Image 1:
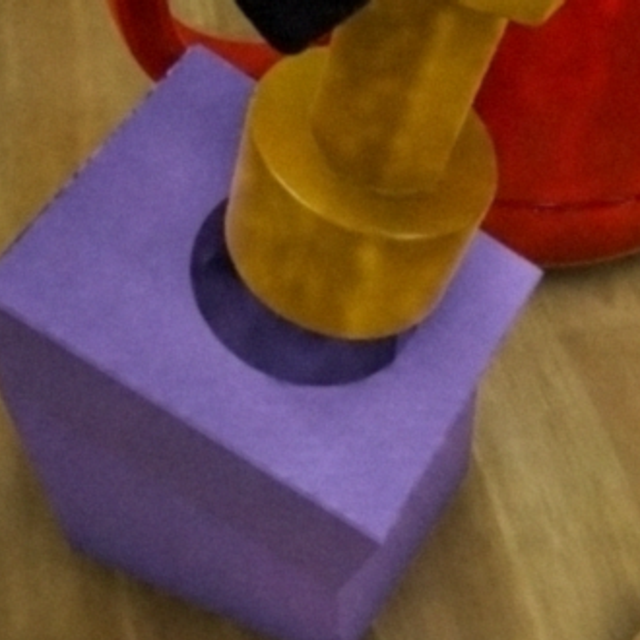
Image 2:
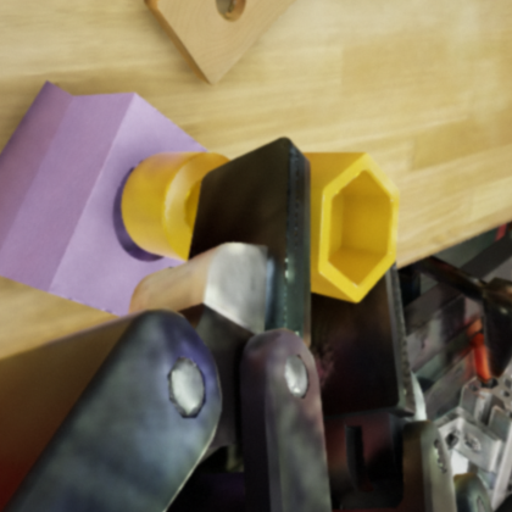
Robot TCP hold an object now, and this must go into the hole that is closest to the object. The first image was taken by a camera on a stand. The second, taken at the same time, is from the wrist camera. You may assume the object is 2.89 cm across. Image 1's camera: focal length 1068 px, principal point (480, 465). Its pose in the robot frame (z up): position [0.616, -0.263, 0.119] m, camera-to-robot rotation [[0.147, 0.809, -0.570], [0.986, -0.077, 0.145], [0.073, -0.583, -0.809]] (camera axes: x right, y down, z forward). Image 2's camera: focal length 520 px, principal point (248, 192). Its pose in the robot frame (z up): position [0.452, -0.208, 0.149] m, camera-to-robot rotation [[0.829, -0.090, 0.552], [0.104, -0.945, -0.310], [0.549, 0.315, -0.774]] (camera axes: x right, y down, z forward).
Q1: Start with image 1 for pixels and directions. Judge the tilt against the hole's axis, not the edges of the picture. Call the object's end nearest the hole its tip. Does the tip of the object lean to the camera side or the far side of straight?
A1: It leans to the camera side, by 9°.
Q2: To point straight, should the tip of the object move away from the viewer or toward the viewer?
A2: away
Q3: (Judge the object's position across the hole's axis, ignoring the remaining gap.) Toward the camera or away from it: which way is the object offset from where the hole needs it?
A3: Away
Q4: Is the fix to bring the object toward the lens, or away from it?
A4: Toward the lens, 2.3 mm.
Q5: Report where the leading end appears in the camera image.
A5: (339, 246)
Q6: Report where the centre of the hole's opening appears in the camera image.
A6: (310, 278)
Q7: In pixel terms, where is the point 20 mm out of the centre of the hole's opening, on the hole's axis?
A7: (339, 197)
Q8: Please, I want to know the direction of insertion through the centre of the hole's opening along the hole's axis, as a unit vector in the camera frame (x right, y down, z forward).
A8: [-0.31, 0.31, 0.90]
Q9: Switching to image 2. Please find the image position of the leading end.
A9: (166, 203)
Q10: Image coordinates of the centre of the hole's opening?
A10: (155, 209)
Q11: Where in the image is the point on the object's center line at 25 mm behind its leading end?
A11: (223, 210)
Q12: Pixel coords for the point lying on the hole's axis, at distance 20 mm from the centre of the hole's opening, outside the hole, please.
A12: (205, 216)
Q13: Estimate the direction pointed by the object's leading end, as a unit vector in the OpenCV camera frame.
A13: [-0.68, -0.06, 0.73]
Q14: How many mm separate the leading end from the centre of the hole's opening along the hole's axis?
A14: 6.4 mm
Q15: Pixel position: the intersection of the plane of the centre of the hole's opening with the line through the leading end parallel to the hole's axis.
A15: (150, 201)
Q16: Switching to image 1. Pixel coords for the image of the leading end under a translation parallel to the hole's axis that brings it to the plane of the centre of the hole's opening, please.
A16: (330, 270)
